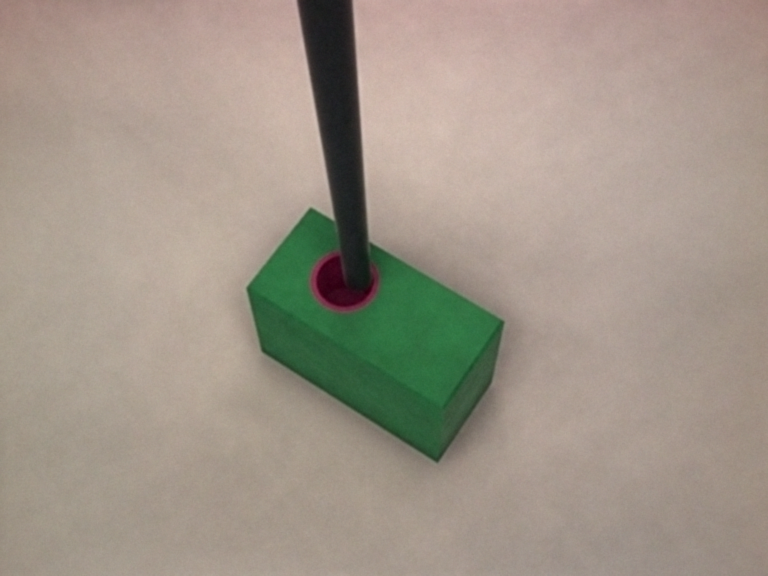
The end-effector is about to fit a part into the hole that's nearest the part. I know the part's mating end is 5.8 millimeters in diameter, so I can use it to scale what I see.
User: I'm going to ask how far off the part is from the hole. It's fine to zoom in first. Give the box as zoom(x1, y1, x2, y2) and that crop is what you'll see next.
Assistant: zoom(290, 210, 430, 350)
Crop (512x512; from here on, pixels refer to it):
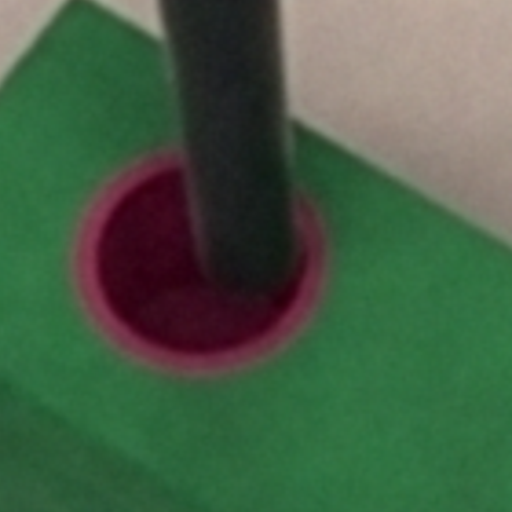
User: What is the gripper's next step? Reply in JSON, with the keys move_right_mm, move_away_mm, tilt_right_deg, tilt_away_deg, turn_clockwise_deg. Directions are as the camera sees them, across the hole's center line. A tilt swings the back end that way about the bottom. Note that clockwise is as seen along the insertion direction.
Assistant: {"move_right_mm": -2.7, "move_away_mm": 1.2, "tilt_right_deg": 2, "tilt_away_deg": -5, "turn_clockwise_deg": 0}
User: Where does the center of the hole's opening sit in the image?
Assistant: (200, 258)
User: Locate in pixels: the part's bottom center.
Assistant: (251, 264)
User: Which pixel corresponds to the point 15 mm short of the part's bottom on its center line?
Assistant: (232, 114)
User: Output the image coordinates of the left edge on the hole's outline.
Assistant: (94, 264)
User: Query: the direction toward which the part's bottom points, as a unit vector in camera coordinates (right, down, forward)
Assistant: [0.04, 0.51, 0.86]
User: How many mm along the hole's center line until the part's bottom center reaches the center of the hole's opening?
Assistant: 1.1 mm
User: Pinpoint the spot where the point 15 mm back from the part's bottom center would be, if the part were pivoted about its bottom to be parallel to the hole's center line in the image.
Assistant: (244, 134)
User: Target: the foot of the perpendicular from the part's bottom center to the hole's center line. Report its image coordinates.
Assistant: (200, 248)
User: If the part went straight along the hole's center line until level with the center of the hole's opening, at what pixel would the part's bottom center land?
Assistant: (251, 274)
